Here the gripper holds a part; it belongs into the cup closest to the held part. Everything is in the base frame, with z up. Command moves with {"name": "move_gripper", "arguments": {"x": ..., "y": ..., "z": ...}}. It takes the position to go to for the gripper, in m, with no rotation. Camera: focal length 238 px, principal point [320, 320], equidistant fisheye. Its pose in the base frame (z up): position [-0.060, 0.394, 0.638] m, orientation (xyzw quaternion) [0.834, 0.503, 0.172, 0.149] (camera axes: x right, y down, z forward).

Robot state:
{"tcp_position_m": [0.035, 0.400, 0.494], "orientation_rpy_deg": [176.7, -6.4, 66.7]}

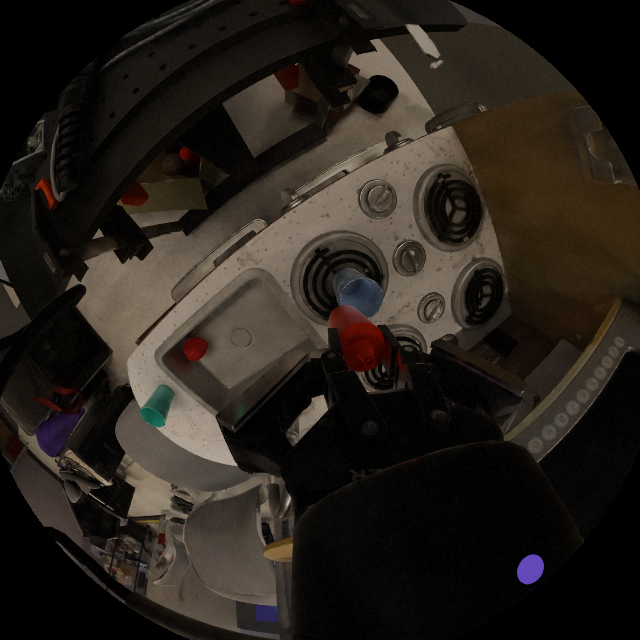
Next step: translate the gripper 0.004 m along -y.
{"name": "move_gripper", "arguments": {"x": 0.035, "y": 0.396, "z": 0.494}}

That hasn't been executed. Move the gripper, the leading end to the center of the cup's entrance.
{"name": "move_gripper", "arguments": {"x": 0.030, "y": 0.425, "z": 0.480}}

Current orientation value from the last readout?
[176.7, -6.4, 66.7]
